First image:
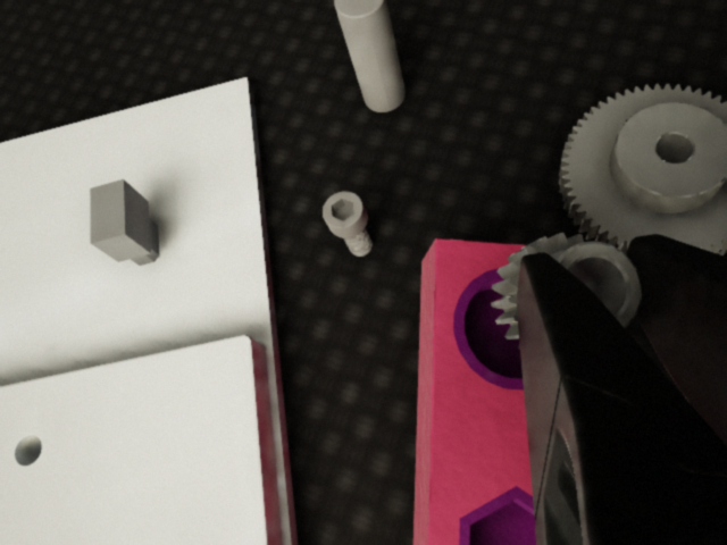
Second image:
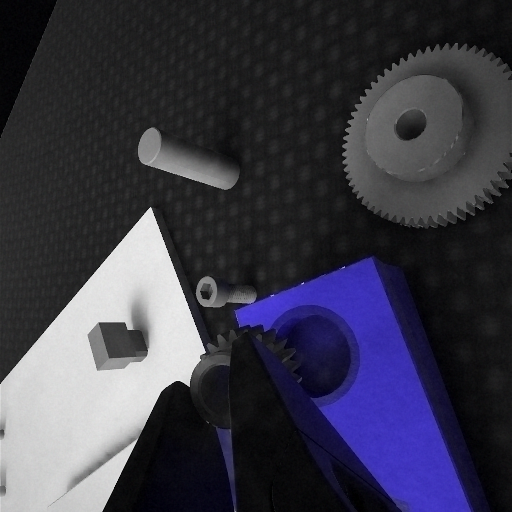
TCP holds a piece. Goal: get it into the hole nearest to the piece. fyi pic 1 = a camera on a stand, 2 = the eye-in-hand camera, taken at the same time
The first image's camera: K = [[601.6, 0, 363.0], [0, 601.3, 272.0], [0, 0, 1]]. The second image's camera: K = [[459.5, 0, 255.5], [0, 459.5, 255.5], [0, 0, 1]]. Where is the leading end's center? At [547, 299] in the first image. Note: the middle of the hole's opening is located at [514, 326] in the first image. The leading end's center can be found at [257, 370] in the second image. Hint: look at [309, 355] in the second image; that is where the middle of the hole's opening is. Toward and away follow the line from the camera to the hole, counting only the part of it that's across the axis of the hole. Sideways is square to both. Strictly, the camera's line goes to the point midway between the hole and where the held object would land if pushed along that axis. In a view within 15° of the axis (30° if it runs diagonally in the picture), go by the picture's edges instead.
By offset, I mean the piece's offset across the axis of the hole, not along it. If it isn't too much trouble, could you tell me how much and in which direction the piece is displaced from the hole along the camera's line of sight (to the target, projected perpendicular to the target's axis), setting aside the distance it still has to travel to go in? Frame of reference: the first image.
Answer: 3.5 mm toward the camera
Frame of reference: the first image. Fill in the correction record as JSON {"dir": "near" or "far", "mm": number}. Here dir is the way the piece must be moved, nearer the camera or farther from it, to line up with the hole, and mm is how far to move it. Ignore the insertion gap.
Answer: {"dir": "far", "mm": 3.5}
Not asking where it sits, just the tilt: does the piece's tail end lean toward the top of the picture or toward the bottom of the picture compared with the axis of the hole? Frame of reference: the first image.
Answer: down
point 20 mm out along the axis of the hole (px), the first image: [544, 311]
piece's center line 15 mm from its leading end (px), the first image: [581, 291]
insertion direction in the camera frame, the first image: [-0.07, 0.26, 0.96]
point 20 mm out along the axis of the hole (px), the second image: [287, 360]
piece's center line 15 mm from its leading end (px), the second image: [233, 384]
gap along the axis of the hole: 32.0 mm
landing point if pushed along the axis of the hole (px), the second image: [298, 360]
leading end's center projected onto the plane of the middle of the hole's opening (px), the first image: [499, 327]
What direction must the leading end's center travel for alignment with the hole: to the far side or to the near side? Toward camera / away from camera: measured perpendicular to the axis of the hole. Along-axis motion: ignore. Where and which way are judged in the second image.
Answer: near side
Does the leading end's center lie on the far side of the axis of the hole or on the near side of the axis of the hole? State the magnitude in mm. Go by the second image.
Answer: 3.8 mm to the far side
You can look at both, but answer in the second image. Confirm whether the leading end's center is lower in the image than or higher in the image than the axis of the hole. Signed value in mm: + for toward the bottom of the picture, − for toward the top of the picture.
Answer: +0.8
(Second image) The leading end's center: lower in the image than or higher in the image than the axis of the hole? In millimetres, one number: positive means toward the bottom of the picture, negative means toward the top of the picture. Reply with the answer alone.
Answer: +0.8
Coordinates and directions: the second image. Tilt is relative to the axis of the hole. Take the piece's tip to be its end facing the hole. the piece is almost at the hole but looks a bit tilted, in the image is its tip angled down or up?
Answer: its tip is angled up.
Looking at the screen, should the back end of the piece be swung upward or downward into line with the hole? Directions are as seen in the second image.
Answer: upward
